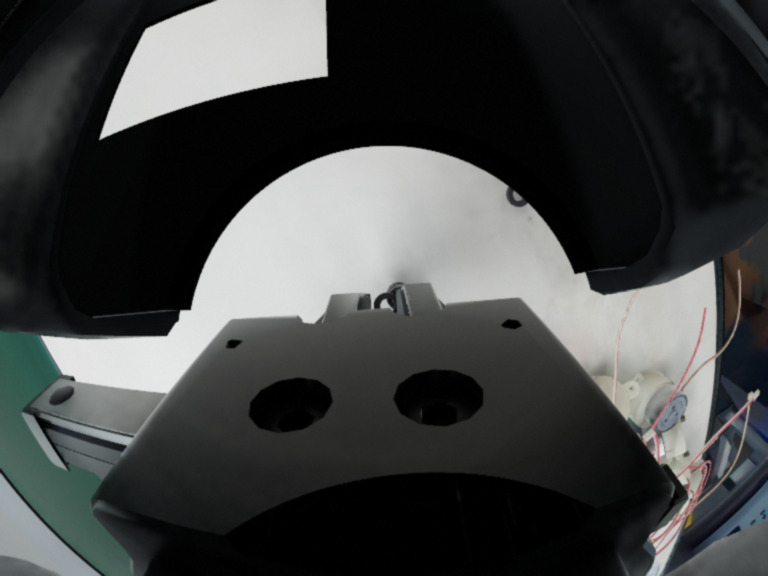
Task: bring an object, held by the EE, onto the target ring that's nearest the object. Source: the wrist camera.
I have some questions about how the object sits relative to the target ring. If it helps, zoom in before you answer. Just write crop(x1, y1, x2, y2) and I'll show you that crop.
crop(340, 250, 440, 350)
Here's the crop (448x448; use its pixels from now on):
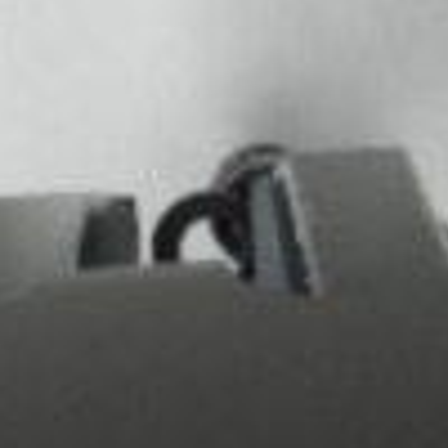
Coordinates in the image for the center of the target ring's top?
(272,221)
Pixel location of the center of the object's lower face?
(212,249)
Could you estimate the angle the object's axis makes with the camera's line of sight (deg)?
3 deg
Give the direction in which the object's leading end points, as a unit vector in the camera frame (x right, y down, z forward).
[0.03, 0.00, 1.00]
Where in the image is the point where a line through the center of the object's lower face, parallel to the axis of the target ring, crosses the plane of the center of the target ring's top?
(212,236)
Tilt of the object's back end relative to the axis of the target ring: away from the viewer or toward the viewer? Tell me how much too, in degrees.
Unclear from this view: somewhere between 39 deg toward and 11 deg toward. A closer look or another angle would help.
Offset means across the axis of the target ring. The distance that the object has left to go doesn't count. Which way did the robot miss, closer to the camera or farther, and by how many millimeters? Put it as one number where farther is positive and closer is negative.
+0.8 mm
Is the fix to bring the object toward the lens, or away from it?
Toward the lens, 0.8 mm.
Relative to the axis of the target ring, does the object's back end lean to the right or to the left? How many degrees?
Unclear from this view: probably between 19 deg left and 9 deg right. A closer look or another angle would help.
